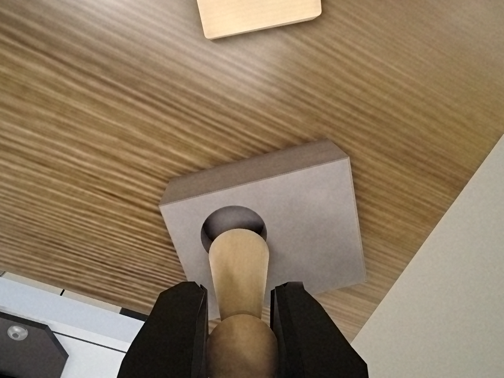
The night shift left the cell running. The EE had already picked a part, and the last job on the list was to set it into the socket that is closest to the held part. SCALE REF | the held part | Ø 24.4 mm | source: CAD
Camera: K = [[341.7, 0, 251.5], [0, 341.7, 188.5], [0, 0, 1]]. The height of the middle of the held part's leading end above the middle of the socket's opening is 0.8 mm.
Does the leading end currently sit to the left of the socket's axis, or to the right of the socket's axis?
right
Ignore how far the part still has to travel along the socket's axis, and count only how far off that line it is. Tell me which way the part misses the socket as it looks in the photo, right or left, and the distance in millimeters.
Right, 1.7 millimeters
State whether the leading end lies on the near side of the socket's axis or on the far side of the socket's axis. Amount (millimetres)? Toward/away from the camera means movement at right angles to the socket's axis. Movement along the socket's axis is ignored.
far side, 8.6 mm
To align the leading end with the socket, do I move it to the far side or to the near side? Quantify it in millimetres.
near side, 8.6 mm
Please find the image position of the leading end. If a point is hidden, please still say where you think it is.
[239, 255]
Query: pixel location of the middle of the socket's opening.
[234, 235]
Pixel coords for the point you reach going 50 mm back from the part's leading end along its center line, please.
[242, 354]
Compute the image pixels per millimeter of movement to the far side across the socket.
2.2
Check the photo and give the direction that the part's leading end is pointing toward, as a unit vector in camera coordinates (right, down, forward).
[-0.05, -0.36, 0.93]
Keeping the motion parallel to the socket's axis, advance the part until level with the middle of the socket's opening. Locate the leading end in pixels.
[239, 253]
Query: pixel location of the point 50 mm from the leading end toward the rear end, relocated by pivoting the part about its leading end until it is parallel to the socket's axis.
[244, 356]
